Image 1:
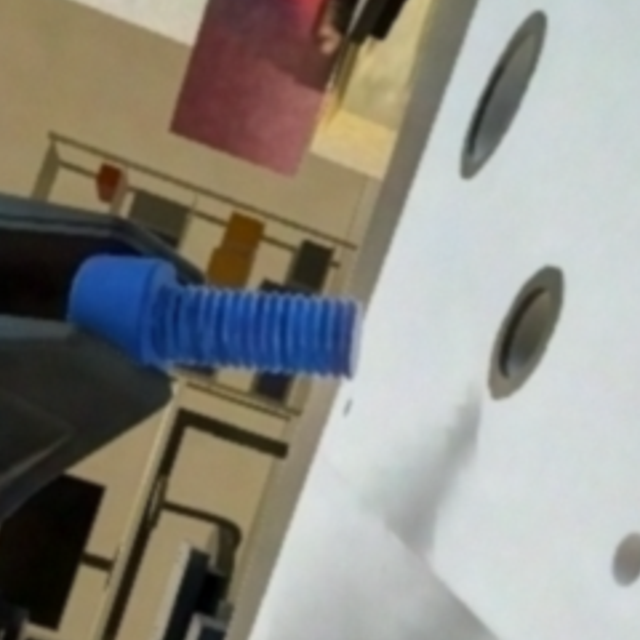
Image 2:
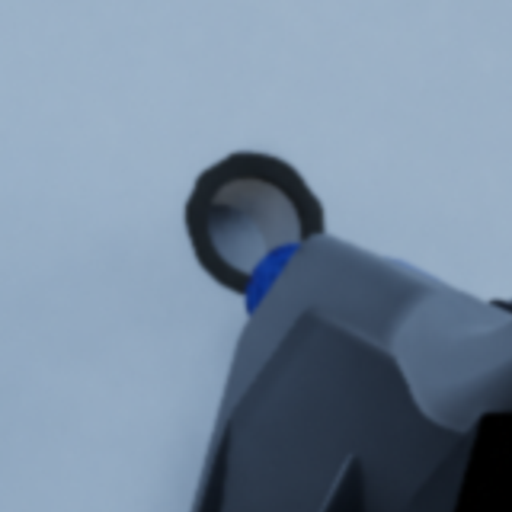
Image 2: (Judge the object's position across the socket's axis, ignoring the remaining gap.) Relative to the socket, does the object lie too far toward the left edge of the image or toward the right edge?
It lies too far toward the left edge.

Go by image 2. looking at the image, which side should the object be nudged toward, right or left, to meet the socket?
right

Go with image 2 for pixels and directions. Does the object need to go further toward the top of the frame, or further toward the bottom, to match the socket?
Further toward the top

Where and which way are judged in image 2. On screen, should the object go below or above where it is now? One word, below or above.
above

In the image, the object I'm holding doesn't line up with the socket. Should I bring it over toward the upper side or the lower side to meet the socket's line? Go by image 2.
upper

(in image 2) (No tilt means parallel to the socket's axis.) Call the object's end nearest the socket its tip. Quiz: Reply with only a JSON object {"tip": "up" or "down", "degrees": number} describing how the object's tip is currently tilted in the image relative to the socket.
{"tip": "up", "degrees": 22.6}

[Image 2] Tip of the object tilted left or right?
Right

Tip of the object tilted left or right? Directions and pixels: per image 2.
Right
